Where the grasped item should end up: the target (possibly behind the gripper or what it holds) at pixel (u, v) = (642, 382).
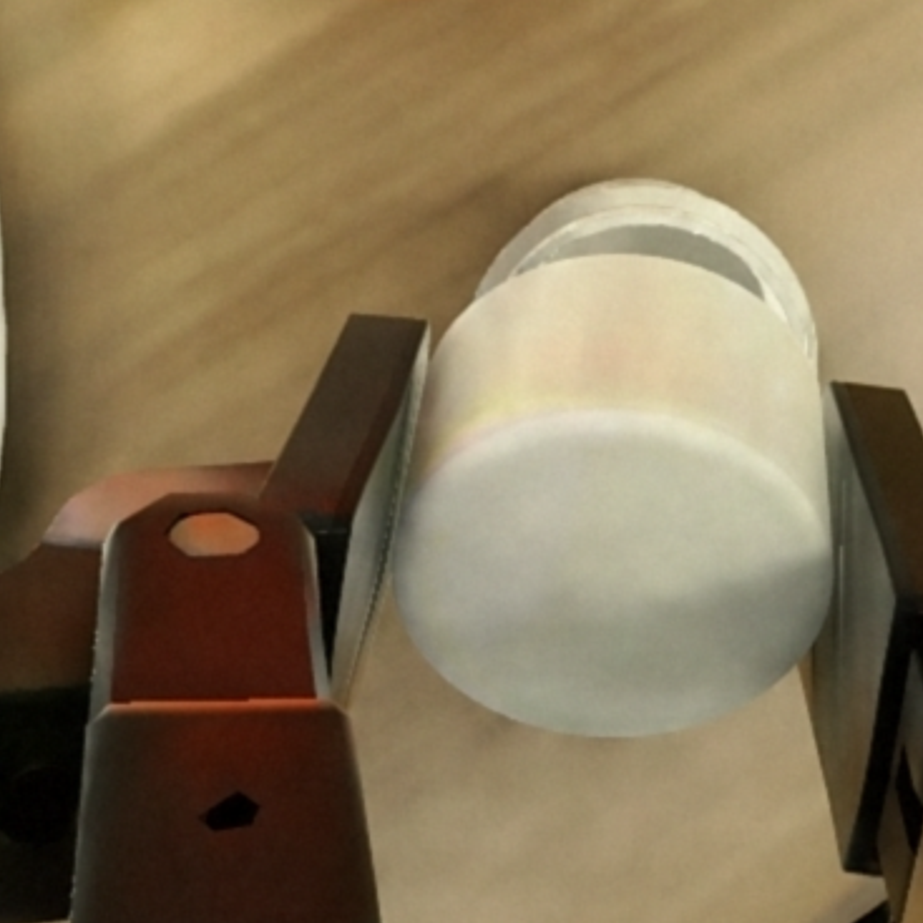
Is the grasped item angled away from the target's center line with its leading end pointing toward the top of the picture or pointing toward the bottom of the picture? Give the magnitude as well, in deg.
31 degrees up
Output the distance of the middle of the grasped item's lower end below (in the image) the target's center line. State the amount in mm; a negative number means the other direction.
1.5
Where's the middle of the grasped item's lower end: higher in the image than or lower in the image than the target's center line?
Lower
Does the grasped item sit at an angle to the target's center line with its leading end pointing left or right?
Right
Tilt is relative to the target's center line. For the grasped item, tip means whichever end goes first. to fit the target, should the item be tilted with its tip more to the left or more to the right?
left
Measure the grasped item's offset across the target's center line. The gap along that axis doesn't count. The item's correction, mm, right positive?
1.8 mm
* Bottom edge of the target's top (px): [642, 554]
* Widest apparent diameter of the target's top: 346 px
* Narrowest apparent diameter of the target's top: 336 px
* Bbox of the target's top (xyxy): [473, 211, 811, 552]
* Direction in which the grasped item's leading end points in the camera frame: [-0.03, -0.51, 0.86]
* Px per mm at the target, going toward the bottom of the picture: 11.5
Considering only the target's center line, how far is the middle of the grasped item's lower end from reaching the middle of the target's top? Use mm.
Can't tell exactly when looking along the axis: probably 0 to 15 mm. A side view would settle it.
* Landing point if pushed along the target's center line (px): [622, 399]
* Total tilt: 31 degrees
